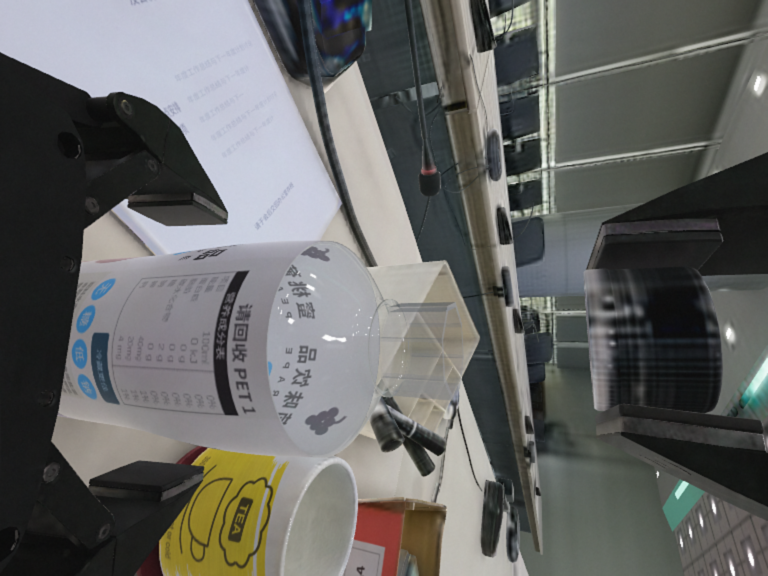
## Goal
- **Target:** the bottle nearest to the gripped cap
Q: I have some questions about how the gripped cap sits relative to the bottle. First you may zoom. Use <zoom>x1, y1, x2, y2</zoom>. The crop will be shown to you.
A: <zoom>390, 190, 750, 550</zoom>
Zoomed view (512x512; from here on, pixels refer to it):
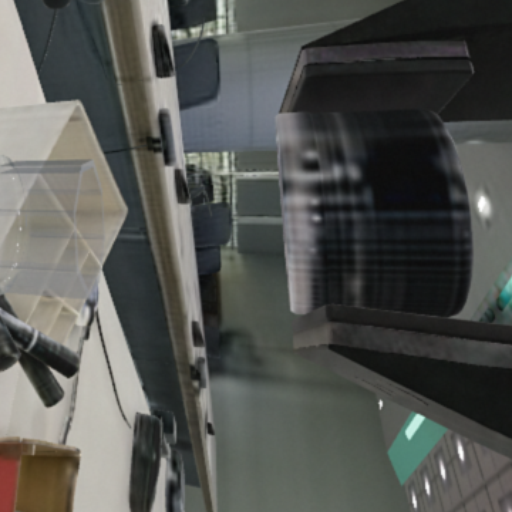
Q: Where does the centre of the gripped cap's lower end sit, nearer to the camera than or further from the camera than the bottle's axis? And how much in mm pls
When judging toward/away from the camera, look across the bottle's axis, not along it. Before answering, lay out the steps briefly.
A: Leading end at (282, 211), bottle at (91, 226)
Gap along the axis ≈ 32.0 mm
Pushed straight on, it lands at (88, 208)
Its miss has a component of 2.6 px nearer to the camera
Scale that way ≈ 1.2 px/mm
Offset = 2.6 / 1.2 = 2.2 mm
Answer: 2.2 mm nearer
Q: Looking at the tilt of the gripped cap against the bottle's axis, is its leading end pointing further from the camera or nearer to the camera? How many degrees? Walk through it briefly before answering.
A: If it were straight, the gripped cap would be seen about 95° from end-on
It's seen about 91° from end-on
Its tail end leans 95 - 91 = 4° nearer to the camera, so its leading end points further from the camera
Answer: 4 degrees further
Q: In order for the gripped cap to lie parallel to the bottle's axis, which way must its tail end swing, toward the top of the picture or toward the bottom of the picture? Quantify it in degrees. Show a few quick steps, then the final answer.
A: Leading end at (282, 211)
20 mm back along its center line: (438, 210)
If it were straight, that would be at (435, 213)
The difference has a component of 2.7 px toward the top of the picture
At about 6.9 px/mm, that's 2.7 / 6.9 = 0.4 mm
Its tail end leans asin(0.4 / 20) = 1° that way, so its leading end points toward the bottom of the picture
Answer: 1 degree down
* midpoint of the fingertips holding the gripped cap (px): (296, 208)
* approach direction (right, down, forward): [-0.92, 0.04, 0.39]
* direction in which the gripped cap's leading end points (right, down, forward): [-0.89, 0.07, 0.46]
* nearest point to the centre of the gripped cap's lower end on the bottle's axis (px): (282, 231)
